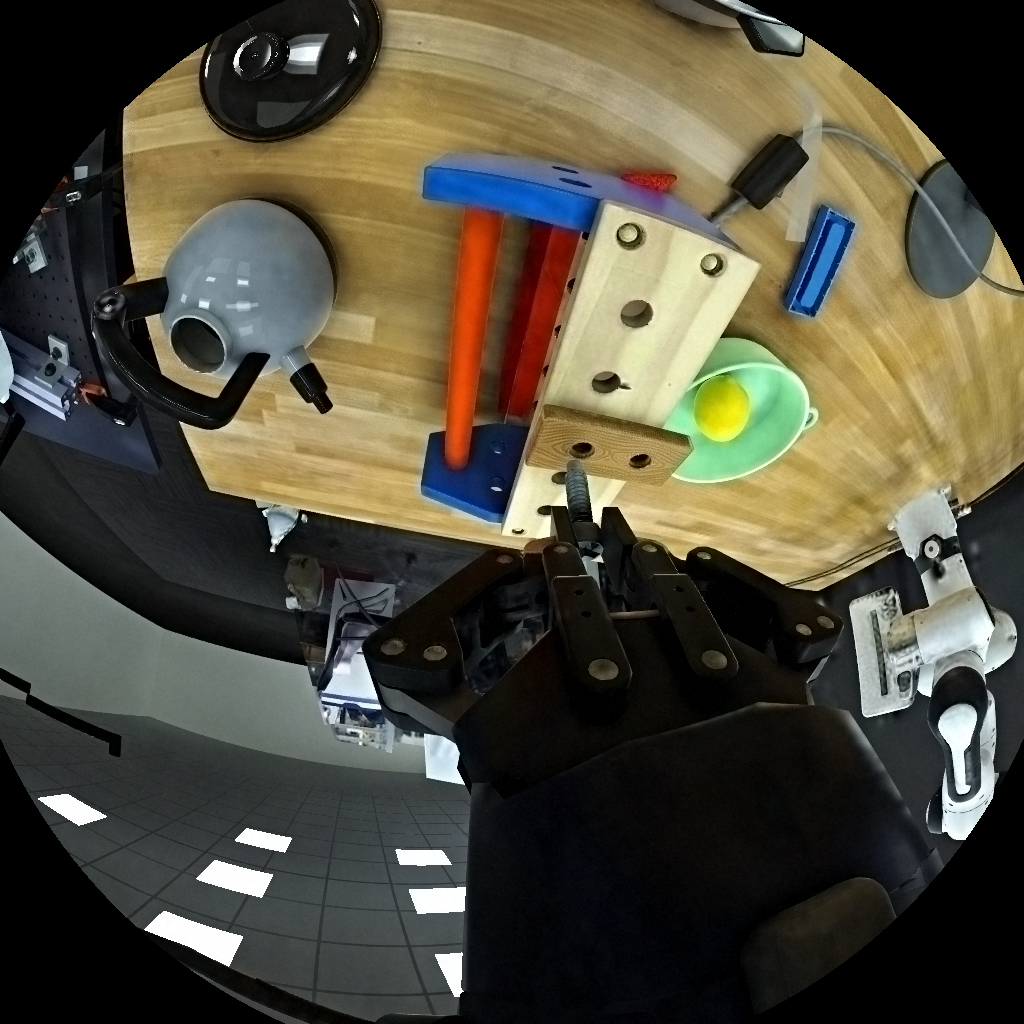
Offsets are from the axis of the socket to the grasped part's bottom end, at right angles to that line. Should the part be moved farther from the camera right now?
Yes
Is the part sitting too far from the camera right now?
No
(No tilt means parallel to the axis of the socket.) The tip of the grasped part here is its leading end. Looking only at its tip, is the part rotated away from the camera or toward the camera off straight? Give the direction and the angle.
Away from the camera, 6°
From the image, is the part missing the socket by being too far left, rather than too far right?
Yes
